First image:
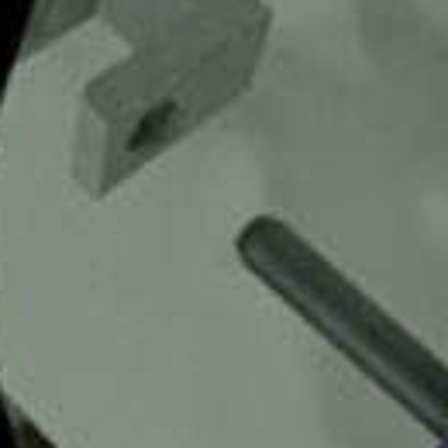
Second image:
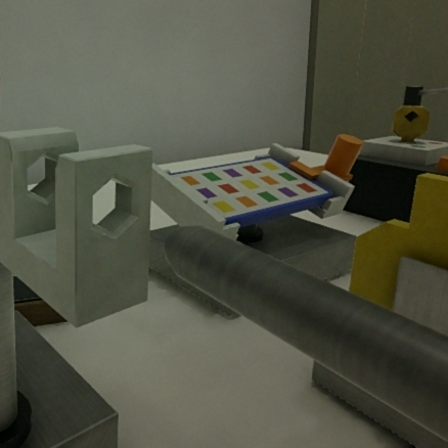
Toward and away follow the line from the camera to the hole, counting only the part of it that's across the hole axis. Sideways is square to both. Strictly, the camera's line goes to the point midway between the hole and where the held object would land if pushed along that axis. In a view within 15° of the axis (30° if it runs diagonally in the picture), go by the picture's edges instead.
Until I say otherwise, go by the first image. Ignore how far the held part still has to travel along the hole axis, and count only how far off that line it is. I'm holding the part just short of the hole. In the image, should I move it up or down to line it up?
up

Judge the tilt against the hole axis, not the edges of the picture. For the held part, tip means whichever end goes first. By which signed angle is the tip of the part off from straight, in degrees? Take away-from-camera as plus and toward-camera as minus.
-3.2°

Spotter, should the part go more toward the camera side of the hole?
Yes

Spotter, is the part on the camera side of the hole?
No

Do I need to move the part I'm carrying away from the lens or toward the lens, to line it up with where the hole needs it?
I need to move it toward the lens.
